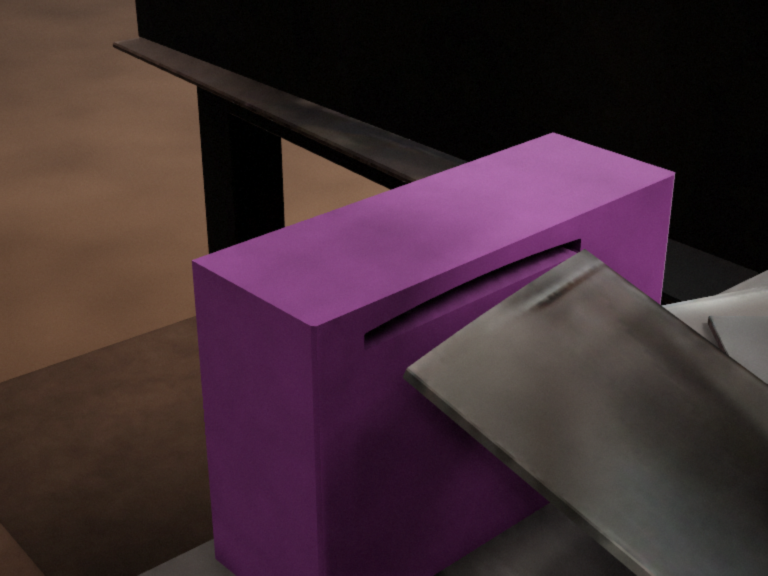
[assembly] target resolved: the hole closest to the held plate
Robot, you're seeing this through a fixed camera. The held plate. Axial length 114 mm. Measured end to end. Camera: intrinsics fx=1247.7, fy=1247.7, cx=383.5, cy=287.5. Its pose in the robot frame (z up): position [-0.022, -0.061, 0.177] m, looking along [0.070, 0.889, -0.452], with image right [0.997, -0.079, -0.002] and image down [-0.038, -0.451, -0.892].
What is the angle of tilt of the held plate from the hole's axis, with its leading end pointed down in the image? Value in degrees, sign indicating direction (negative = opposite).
-13.0
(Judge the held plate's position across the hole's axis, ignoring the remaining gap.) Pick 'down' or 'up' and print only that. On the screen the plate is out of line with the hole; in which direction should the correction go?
up
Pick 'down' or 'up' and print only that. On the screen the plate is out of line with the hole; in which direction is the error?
down
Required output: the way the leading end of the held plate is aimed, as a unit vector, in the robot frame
[-0.68, 0.64, 0.37]
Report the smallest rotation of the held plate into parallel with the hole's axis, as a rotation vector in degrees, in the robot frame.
[-17, -13, -8]
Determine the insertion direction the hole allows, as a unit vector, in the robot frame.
[-0.62, 0.79, 0.00]
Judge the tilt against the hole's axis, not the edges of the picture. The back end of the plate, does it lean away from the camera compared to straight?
Yes
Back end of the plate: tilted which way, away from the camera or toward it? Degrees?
Away from the camera, 19.6°
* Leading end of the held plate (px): (502, 306)
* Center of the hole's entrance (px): (480, 286)
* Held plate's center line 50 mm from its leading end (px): (714, 472)
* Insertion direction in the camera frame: [-0.68, -0.33, 0.66]
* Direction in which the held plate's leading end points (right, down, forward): [-0.73, -0.59, 0.35]
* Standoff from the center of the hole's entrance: 7.0 mm
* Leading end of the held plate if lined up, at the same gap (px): (507, 298)
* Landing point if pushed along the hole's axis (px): (476, 293)
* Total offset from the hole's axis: 1.7 mm
